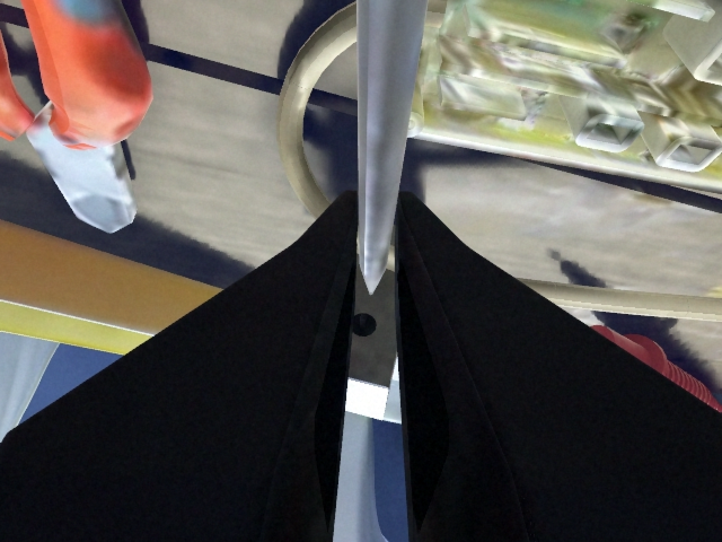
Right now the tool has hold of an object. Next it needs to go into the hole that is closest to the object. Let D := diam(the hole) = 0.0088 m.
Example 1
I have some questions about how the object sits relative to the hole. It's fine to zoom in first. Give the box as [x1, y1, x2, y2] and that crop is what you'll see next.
[280, 190, 450, 360]
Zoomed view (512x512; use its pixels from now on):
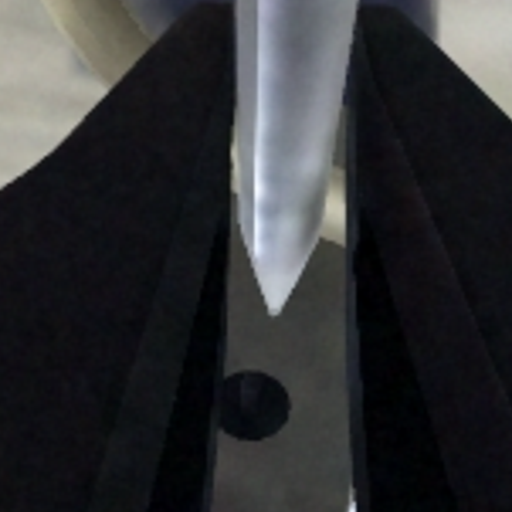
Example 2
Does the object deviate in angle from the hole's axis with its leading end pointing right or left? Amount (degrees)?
0°
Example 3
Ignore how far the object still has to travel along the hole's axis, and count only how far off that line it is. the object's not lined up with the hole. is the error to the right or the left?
to the right
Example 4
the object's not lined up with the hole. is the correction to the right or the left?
to the left
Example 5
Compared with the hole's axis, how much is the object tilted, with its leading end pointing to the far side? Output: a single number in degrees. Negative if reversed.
+10
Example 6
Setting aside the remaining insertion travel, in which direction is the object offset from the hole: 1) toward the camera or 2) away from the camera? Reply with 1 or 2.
2
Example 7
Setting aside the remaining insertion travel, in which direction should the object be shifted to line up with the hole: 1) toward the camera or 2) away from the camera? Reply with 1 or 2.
1
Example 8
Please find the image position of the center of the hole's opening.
[250, 405]
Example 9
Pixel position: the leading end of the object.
[274, 311]
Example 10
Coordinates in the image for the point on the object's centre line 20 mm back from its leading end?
[280, 220]
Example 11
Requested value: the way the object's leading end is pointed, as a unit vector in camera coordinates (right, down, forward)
[-0.01, 0.44, 0.90]
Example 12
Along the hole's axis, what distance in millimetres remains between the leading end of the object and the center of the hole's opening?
14.7 mm
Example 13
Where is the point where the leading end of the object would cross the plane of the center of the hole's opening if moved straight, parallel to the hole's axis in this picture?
[269, 383]
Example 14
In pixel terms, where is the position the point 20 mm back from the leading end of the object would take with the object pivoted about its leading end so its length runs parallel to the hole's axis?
[283, 188]
